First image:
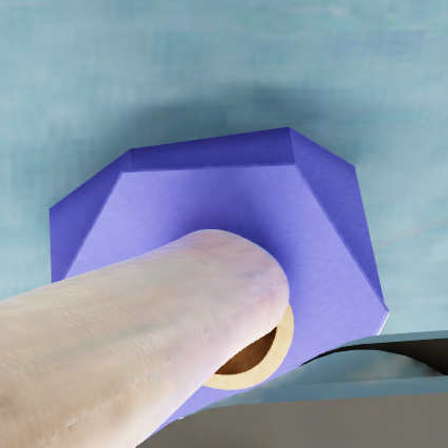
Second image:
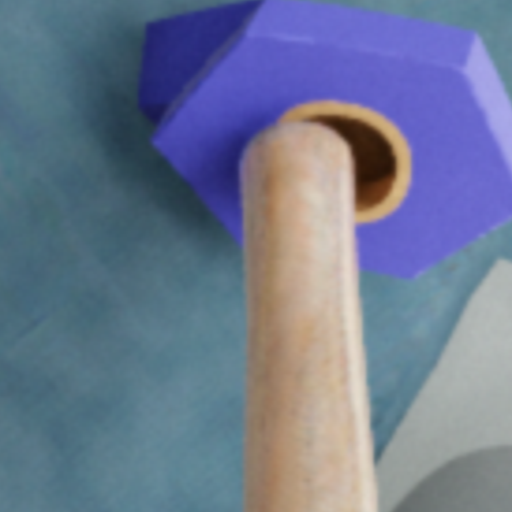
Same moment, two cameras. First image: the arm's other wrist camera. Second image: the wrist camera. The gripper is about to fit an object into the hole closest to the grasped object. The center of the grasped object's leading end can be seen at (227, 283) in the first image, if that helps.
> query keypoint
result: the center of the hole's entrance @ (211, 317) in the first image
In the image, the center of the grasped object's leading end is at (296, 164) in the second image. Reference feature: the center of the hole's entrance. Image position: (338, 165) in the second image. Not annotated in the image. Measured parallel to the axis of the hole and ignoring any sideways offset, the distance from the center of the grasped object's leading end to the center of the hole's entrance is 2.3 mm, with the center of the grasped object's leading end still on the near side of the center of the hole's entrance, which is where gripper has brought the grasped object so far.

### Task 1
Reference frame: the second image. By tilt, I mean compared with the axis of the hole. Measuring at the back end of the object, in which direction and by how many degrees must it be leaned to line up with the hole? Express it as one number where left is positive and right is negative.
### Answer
+14°
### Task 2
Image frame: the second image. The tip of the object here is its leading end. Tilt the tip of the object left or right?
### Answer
Right
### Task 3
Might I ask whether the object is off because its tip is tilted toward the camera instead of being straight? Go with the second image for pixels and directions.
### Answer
No
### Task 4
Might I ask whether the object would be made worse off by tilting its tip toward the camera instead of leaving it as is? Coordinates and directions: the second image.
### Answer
No
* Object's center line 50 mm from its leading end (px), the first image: (174, 315)
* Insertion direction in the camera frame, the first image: [0.10, 0.11, 0.99]
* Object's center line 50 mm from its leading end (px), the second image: (303, 326)
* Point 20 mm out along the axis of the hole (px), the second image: (316, 221)
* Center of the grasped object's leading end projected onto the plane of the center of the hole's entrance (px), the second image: (298, 158)
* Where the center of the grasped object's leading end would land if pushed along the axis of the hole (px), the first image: (228, 285)
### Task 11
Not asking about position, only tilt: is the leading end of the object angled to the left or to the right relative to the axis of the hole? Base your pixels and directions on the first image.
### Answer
Right
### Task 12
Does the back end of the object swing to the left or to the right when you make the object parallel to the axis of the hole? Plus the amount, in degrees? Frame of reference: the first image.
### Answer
Right, 6 degrees
